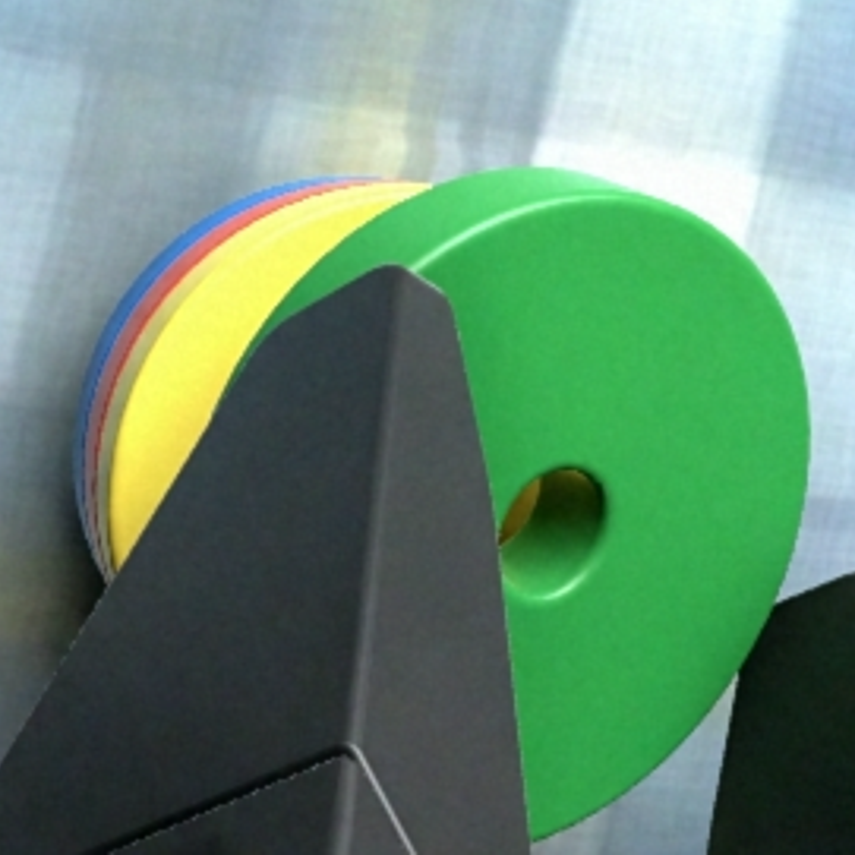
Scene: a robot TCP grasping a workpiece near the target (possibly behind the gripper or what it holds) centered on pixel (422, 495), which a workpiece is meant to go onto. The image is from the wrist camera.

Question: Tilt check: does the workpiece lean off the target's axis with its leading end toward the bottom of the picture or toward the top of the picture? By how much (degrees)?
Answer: up, 11°

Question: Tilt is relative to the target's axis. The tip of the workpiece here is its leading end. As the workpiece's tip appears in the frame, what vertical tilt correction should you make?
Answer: Tip tilted down

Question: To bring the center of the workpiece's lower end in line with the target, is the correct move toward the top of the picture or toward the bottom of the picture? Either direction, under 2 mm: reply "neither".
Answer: down

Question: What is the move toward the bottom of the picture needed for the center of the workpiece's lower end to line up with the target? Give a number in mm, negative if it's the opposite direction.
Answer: 2.5

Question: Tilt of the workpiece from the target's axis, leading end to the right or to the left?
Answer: left

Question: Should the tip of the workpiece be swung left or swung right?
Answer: It should be swung right.

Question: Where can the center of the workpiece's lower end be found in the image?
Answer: (484, 491)

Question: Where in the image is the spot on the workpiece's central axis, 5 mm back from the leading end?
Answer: (529, 519)

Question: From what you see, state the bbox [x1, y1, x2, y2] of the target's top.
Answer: [107, 186, 707, 802]

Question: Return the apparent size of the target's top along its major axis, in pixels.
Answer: 629 px

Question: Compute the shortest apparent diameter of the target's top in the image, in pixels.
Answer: 584 px

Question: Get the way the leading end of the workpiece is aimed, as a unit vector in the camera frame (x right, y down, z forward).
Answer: [-0.59, -0.24, 0.77]

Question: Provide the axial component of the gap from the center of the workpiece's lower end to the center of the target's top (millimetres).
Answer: 12.2 mm

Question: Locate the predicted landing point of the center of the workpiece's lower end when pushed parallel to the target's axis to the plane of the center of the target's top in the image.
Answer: (433, 459)

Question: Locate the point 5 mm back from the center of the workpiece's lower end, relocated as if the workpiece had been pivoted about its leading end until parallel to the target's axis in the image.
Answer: (507, 506)
